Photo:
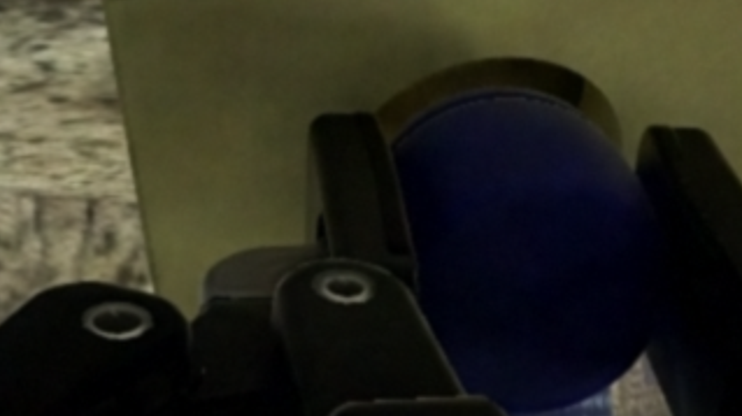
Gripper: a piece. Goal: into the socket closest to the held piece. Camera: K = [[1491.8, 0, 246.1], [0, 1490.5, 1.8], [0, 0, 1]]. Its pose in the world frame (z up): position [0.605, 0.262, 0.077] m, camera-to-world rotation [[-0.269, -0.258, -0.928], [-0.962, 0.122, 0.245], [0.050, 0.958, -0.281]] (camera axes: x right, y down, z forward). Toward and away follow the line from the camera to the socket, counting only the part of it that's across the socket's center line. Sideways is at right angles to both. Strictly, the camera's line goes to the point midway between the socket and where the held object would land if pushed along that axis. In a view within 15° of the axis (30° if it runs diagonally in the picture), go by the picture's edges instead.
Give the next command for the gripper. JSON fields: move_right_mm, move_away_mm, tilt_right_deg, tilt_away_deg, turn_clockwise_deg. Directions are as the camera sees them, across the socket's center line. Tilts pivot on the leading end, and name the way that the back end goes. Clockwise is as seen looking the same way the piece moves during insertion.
{"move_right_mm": 0.1, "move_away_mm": 0.2, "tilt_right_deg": 0, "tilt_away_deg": 18, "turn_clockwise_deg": 0}

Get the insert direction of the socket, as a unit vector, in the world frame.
[-0.57, 0.26, -0.78]

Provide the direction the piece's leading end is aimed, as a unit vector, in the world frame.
[-0.80, 0.21, -0.57]

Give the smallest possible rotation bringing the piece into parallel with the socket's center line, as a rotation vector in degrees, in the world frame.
[-1, -17, -5]
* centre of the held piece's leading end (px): [490, 201]
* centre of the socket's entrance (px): [480, 173]
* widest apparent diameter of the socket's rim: 292 px
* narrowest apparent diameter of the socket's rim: 209 px
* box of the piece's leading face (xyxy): [363, 81, 618, 314]
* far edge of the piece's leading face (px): [532, 305]
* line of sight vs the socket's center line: 44.7°
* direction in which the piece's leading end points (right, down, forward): [-0.02, -0.31, 0.95]
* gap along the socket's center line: 5.0 mm
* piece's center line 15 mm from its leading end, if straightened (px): [528, 295]
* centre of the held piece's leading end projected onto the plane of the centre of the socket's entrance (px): [479, 172]
